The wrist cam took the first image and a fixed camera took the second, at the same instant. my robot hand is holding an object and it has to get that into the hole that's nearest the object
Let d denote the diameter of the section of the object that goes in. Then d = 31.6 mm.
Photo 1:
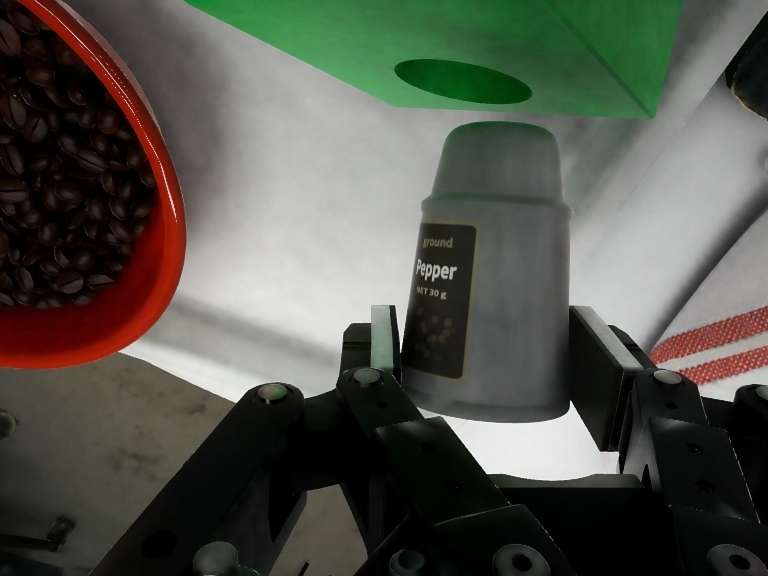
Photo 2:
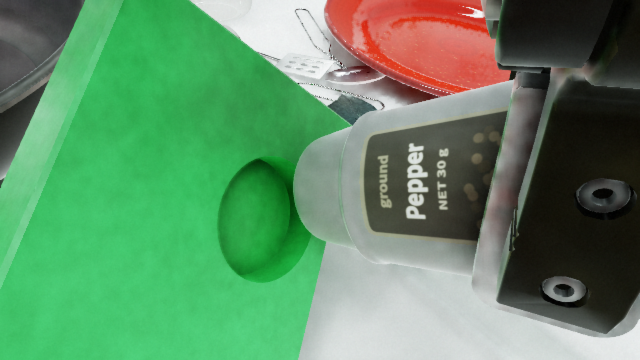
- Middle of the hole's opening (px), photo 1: [462, 83]
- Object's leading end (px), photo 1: [502, 128]
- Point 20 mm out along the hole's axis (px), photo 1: [446, 160]
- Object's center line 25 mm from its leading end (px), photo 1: [494, 225]
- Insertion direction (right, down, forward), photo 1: [0.20, -0.98, -0.08]
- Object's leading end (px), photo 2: [317, 189]
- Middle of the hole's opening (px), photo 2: [271, 219]
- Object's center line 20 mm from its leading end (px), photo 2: [380, 186]
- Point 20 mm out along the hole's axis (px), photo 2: [324, 226]
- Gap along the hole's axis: 9 mm
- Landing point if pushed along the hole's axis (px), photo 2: [294, 187]
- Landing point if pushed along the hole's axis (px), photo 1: [510, 91]

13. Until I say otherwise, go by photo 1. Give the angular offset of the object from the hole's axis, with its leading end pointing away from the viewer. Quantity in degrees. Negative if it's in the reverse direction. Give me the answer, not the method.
-1.2

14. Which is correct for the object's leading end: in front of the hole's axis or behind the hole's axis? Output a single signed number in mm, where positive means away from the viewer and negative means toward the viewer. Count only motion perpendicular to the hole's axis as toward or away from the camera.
-1

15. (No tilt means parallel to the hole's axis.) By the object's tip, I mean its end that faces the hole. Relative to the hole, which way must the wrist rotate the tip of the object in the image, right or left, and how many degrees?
Right, 7.7 degrees

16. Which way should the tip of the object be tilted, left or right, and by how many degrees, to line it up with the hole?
Right, 7.7 degrees

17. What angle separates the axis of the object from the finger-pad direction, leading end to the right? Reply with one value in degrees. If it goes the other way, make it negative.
3.2

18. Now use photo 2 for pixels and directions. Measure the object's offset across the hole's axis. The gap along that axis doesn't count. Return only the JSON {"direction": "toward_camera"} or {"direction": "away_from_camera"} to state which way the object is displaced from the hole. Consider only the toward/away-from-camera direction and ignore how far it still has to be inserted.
{"direction": "away_from_camera"}
